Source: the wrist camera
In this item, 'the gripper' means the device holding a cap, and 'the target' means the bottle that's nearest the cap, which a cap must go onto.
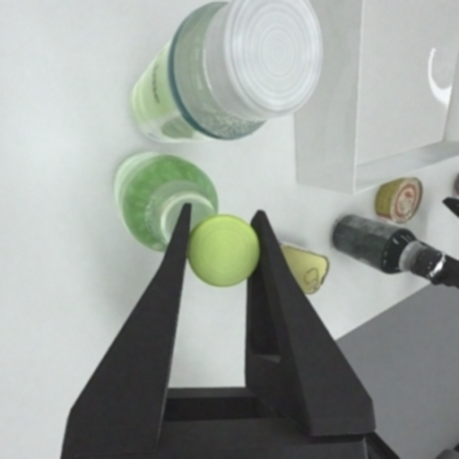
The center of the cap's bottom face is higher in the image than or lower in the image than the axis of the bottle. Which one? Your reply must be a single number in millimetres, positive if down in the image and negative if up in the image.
+4.3
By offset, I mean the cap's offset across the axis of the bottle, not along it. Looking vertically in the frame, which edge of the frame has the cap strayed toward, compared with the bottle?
The bottom edge
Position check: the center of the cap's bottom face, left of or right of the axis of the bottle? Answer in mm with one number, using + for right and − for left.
+4.8
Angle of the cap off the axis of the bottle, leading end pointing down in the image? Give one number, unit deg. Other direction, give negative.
+18.1
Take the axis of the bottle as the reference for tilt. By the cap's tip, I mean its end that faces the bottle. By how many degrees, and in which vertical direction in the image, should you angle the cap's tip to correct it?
18.1° up
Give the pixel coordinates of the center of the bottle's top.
(196, 228)
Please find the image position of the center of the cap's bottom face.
(221, 248)
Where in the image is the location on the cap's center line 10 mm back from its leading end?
(223, 250)
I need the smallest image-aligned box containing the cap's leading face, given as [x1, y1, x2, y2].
[186, 214, 254, 282]
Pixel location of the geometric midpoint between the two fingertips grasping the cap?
(223, 211)
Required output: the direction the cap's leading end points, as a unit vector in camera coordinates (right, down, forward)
[-0.15, -0.01, 0.99]
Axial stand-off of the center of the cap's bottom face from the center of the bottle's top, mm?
19.1 mm
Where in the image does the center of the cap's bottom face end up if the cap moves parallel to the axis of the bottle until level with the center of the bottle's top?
(205, 235)
